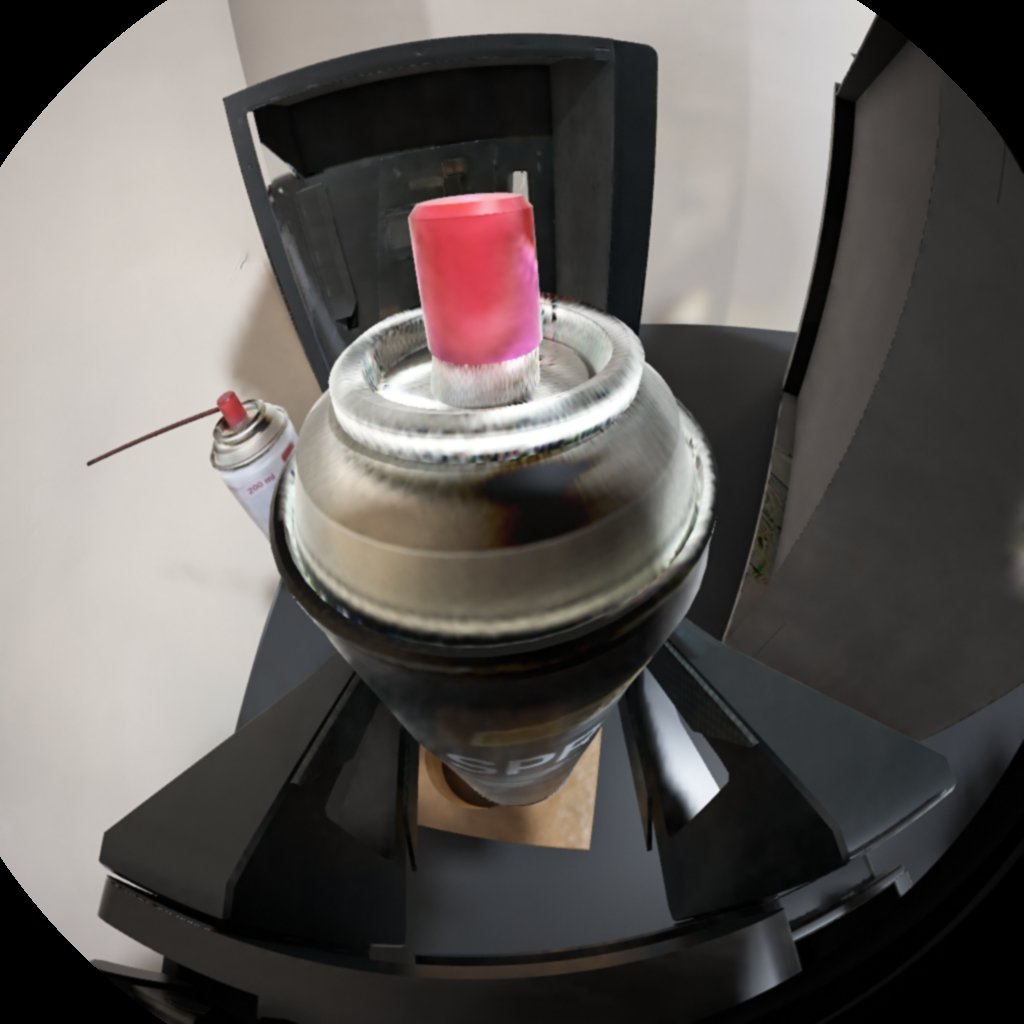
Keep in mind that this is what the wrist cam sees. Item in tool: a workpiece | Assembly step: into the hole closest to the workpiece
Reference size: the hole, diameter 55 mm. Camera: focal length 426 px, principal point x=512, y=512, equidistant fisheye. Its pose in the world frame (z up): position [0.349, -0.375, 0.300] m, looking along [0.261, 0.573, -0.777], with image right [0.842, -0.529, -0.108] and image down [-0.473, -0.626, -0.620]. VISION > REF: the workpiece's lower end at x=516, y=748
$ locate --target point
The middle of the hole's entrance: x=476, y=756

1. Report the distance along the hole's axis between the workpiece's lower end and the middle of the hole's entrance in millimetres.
Unclear when looking along the axis: roughly 12 to 36 mm. A side view would help.
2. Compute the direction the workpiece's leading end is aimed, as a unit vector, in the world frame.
[-0.11, -0.02, -0.99]
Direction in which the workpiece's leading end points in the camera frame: [0.02, 0.68, 0.73]
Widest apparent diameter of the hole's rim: 107 px
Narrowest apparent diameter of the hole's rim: 103 px
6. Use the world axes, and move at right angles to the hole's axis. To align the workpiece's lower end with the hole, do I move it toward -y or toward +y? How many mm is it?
11.1 mm +y
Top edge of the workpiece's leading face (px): x=516, y=692
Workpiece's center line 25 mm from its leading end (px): x=515, y=736
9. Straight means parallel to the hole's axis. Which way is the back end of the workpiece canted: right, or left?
It's canted right.
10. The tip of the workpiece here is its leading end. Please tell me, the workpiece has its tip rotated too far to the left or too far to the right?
Too far to the left.
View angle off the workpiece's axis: 11 deg
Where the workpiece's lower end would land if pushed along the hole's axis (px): x=522, y=754
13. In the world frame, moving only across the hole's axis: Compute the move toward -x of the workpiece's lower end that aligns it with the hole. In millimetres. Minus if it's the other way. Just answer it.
19.7
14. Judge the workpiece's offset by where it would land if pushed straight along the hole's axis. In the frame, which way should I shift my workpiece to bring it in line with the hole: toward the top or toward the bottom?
bottom
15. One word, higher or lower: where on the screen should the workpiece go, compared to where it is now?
lower
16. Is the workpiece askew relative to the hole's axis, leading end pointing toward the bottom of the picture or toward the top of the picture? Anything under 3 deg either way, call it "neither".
Down
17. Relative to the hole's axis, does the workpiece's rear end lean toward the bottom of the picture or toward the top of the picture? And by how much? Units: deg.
4 deg up
